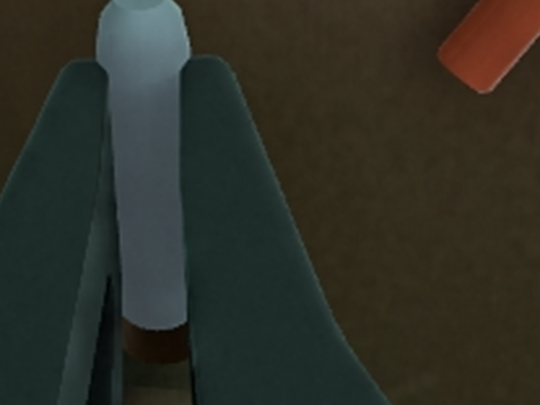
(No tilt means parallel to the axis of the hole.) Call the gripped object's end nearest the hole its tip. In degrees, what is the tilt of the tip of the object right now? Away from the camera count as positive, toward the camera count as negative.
-7°
